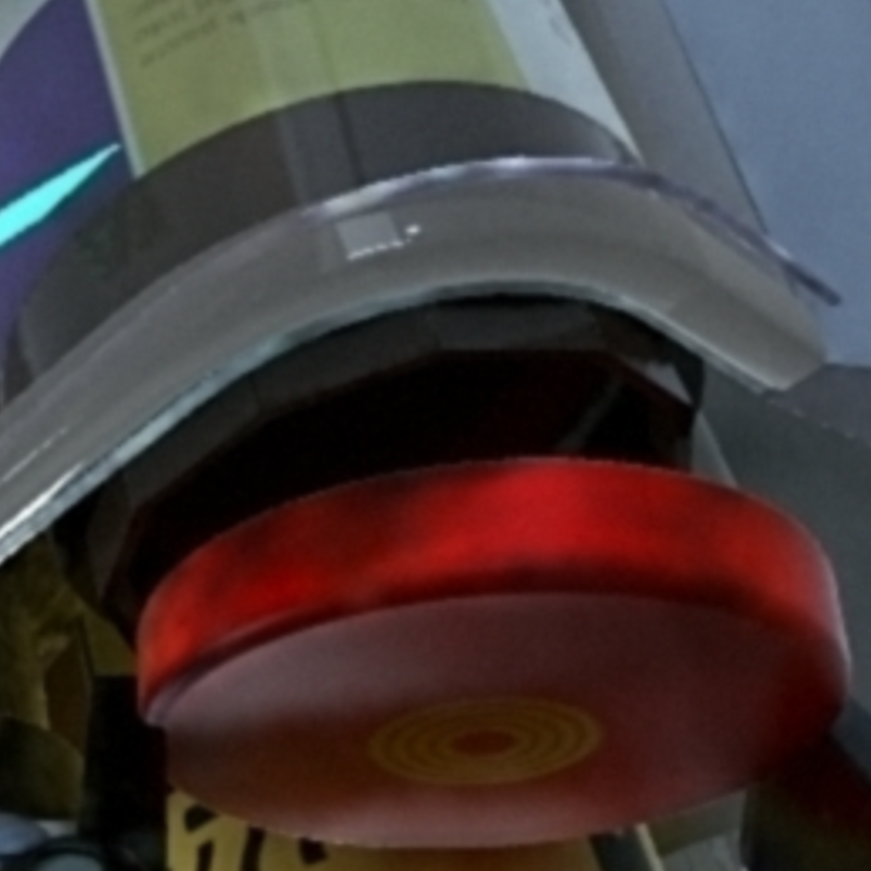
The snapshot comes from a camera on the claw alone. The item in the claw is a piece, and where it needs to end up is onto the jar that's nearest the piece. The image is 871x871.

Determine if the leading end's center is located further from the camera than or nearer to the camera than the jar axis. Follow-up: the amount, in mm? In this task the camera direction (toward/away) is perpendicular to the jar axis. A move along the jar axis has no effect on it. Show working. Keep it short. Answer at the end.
Leading end at (472, 636), jar at (400, 549)
Gap along the axis ≈ 7.6 mm
Pushed straight on, it lands at (448, 569)
Its miss has a component of 33.9 px further from the camera
Scale that way ≈ 4.91 px/mm
Offset = 33.9 / 4.91 = 6.9 mm
Answer: Further, 6.9 mm
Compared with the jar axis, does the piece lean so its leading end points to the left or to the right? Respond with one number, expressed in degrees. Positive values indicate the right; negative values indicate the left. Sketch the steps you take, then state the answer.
Leading end at (472, 636)
10 mm back along its center line: (482, 733)
If it were straight, that would be at (506, 729)
The difference has a component of 23.8 px to the left
At about 11.02 px/mm, that's 23.8 / 11.02 = 2.2 mm
Its back end leans asin(2.2 / 10) = 13° that way, so its leading end points to the right
Answer: 13
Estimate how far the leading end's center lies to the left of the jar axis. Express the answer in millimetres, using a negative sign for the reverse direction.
-3.6
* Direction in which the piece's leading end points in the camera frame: [0.01, -0.88, 0.47]
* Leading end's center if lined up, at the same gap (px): (424, 618)
